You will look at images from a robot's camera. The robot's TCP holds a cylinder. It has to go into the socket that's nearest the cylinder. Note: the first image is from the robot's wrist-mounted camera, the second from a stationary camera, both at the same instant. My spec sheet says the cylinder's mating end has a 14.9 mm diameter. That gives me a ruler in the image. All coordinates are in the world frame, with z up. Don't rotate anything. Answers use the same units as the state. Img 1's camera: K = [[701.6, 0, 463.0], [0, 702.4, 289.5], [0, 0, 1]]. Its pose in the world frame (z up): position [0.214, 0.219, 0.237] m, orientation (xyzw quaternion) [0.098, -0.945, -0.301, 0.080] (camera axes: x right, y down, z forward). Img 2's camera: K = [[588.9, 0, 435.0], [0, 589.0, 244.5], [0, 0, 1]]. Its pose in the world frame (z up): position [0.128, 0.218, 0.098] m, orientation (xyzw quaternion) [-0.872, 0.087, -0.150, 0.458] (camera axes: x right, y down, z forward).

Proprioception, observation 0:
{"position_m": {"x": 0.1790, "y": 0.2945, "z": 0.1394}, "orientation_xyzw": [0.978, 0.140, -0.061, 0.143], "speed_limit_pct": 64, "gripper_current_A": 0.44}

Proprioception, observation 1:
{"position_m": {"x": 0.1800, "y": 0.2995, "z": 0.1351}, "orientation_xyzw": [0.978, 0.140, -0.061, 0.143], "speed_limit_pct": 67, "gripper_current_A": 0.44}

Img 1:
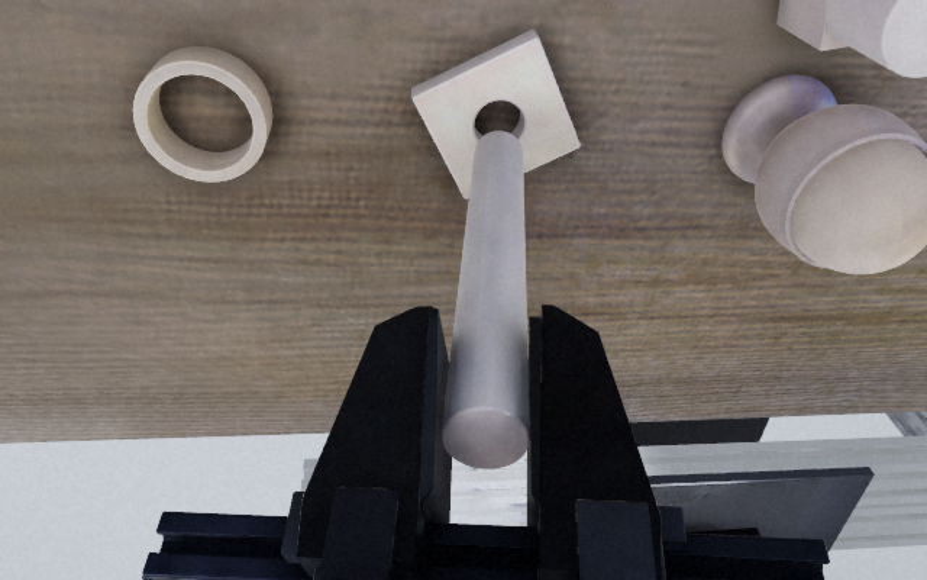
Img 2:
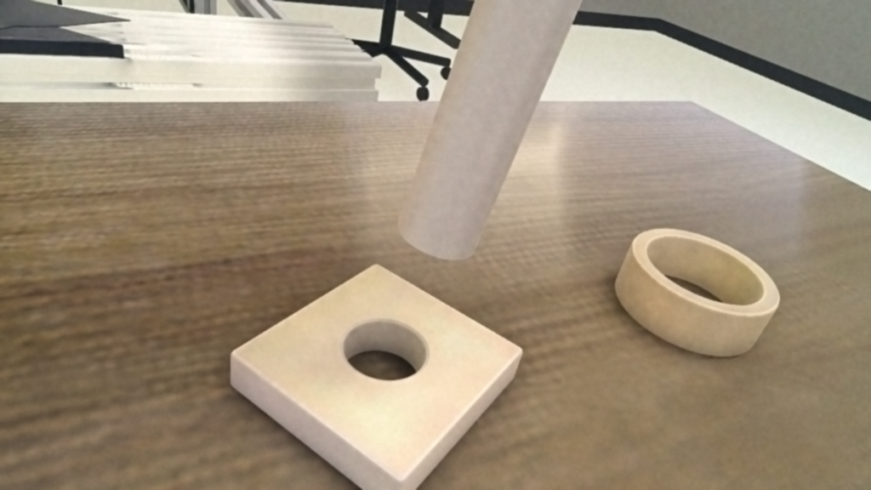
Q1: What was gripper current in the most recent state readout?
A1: 0.44 A
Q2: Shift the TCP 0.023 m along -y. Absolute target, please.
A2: {"x": 0.1800, "y": 0.2765, "z": 0.1351}
